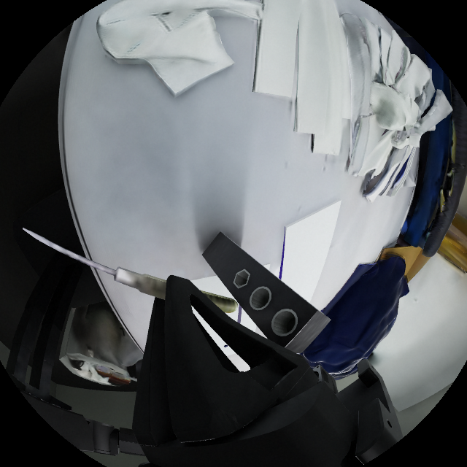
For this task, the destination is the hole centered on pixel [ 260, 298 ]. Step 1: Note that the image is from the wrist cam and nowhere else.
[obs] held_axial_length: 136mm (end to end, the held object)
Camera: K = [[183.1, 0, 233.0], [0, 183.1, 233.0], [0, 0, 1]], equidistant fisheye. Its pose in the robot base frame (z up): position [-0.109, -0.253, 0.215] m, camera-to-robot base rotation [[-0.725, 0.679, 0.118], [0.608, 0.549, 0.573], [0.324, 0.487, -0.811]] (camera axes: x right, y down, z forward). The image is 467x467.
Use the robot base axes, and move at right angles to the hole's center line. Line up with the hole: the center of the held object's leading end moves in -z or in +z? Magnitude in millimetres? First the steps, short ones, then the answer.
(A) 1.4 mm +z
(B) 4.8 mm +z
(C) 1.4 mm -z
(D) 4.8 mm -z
Move down in the image ≈ -13.6 mm, along [0.86, 0.03, 0.52]
Move away from the camera ≈ -13.8 mm, along [0.52, 0.02, -0.86]
z: -13.6 × 0.52 + -13.8 × -0.86 = 4.8 mm
=> B
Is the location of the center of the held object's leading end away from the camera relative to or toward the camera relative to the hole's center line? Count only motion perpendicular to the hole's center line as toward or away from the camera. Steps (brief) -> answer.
Leading end at (234, 306), hole at (260, 298)
Gap along the axis ≈ 5.9 mm
Pushed straight in, it lands at (239, 308)
Its miss has a component of 14.4 px away from the camera
Scale that way ≈ 1.04 px/mm
Offset = 14.4 / 1.04 = 13.8 mm
=> away
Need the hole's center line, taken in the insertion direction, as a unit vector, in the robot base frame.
[-0.03, 1.00, 0.00]
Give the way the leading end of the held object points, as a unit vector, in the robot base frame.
[-0.10, 0.99, -0.13]
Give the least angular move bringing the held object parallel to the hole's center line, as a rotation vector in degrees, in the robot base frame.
[8, 0, -4]
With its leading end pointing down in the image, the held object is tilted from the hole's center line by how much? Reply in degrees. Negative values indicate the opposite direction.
-7
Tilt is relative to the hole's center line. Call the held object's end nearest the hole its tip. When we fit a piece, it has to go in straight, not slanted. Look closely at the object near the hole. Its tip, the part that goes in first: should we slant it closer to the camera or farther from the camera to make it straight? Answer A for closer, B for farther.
A
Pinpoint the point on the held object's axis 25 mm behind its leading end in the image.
(210, 301)
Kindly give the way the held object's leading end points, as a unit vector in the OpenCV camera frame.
[0.63, 0.41, 0.66]
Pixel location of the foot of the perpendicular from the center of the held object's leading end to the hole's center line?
(255, 295)
